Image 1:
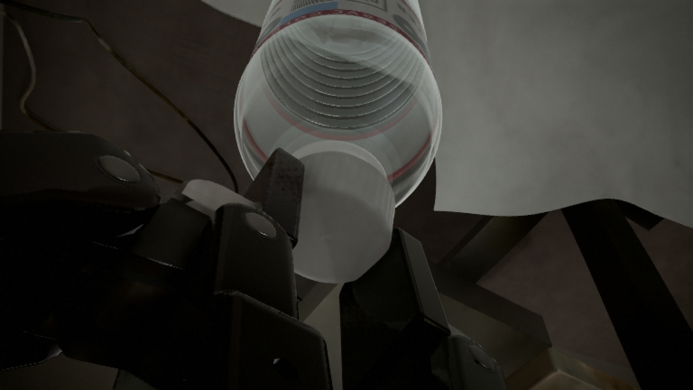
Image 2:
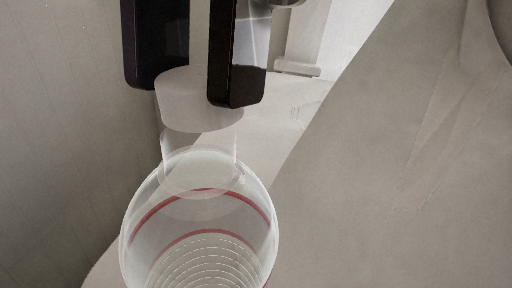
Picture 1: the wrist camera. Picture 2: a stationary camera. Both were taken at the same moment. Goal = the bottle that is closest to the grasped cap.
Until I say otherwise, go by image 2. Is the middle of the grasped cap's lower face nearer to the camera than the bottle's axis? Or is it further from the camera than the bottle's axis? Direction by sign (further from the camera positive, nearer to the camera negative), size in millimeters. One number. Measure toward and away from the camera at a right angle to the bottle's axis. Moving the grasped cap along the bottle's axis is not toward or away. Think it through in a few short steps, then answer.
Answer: Image 2: leading end at (204, 112), bottle at (201, 166)
Image 1: leading end at (335, 203), bottle at (333, 189)
Let g be the gap along the axis, d the offset away from image 2's camera, and s the offset to the right in image 2
s ≈ 1.7 mm
In image 2 it looks 18.2 mm out along the axis: 0.78 g + 0.62 d - 0.01 s = 18.2
In image 1 it looks 3.0 mm out along the axis: 0.59 g - 0.8 d - 0.1 s = 3.0
Solving: g = 16.7 mm, d = 8.4 mm
Answer: 8.4
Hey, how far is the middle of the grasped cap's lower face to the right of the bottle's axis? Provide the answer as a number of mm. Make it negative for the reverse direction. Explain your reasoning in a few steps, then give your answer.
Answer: Leading end at (204, 112), bottle at (201, 166)
Gap along the axis ≈ 16.6 mm
Pushed straight on, it lands at (205, 152)
Its miss has a component of 4.8 px to the right
Scale that way ≈ 2.82 px/mm
Offset = 4.8 / 2.82 = 1.7 mm
Answer: 1.7
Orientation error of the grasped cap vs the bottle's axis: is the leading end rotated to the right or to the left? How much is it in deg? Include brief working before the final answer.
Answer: Leading end at (204, 112)
10 mm back along its center line: (200, 83)
If it were straight, that would be at (203, 83)
The difference has a component of 3.1 px to the left
At about 3.23 px/mm, that's 3.1 / 3.23 = 1.0 mm
Its rear end leans asin(1.0 / 10) = 6° that way, so its leading end points to the right
Answer: Right, 6 degrees
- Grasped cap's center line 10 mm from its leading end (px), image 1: (328, 231)
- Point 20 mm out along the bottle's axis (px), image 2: (198, 114)
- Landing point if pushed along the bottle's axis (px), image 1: (337, 163)
